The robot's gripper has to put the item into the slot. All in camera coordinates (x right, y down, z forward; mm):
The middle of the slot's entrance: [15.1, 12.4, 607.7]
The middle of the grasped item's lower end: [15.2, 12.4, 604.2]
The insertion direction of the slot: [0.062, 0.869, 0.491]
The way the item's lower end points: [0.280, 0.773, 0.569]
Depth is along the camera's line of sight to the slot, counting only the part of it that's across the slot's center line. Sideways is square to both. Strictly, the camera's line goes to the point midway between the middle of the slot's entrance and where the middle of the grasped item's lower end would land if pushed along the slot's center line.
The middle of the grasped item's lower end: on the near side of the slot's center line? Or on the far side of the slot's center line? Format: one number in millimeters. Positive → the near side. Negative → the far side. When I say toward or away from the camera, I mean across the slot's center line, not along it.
3.0

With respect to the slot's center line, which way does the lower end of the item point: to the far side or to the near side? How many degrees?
7 degrees to the far side

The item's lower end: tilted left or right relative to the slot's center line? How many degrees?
13 degrees right
